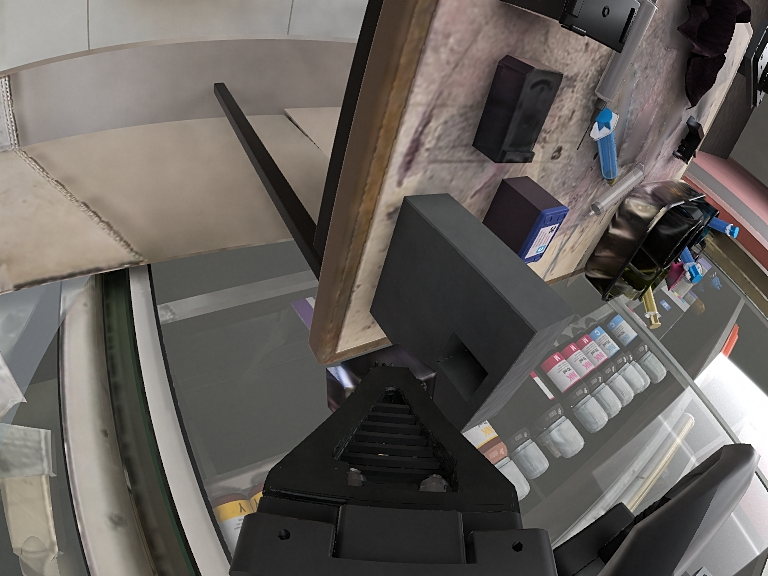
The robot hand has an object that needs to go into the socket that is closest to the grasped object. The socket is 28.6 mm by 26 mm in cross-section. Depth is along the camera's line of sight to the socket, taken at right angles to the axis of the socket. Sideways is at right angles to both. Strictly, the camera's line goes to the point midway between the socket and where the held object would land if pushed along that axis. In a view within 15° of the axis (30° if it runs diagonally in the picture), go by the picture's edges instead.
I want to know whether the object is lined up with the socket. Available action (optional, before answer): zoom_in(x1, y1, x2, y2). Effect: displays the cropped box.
zoom_in(340, 260, 500, 420)
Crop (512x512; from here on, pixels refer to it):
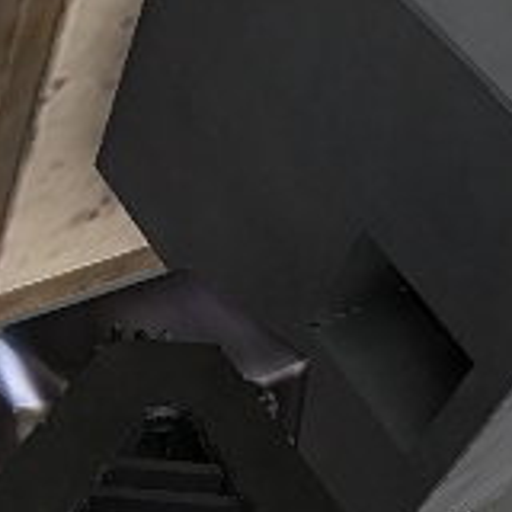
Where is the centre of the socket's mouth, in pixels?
[386, 344]
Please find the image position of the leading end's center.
[238, 380]
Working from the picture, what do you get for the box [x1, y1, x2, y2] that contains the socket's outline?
[308, 226, 474, 457]
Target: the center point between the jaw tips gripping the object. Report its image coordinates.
[155, 417]
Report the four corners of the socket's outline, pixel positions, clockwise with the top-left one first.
[362, 226], [474, 363], [407, 457], [308, 327]
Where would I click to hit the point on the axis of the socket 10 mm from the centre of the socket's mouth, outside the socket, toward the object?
[338, 364]
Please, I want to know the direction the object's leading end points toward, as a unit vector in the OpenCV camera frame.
[0.82, -0.19, 0.54]
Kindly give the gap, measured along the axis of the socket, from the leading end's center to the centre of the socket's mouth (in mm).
29.7 mm
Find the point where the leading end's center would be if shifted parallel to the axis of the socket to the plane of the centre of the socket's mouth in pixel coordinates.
[390, 319]
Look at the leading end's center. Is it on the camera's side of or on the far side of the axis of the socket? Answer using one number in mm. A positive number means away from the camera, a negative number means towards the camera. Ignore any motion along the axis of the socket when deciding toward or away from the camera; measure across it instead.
-3.3
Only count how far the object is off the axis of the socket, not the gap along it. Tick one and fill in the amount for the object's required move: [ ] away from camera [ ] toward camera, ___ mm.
Away from camera, 3.3 mm
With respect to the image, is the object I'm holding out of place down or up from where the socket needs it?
up
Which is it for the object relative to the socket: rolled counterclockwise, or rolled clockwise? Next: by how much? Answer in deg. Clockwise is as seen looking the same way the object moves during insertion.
counterclockwise, 21 degrees
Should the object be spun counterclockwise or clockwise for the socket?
Clockwise
